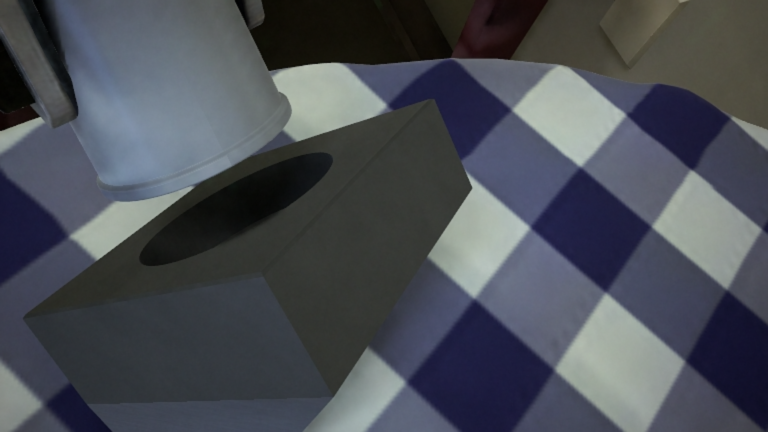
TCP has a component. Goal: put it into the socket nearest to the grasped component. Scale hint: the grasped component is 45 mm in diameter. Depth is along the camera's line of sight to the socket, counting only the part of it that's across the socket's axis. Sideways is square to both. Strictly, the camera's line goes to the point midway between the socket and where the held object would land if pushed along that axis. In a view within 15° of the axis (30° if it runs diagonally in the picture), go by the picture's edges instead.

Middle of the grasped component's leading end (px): (198, 146)
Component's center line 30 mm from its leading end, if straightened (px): (125, 19)
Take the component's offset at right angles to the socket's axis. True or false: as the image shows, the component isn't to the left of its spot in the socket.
False
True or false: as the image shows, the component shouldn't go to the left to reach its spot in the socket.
True
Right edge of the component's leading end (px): (288, 104)
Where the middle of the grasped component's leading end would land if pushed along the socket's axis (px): (231, 204)
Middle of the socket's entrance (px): (237, 204)
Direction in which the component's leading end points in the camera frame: [0.32, 0.82, 0.47]
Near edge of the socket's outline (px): (251, 228)
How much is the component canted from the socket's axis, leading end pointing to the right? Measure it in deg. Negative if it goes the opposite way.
-3
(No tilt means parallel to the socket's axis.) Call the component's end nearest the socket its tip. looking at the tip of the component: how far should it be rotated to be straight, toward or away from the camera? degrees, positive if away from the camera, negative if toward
-9°
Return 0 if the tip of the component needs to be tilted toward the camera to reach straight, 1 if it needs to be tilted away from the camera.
0
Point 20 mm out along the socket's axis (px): (191, 126)
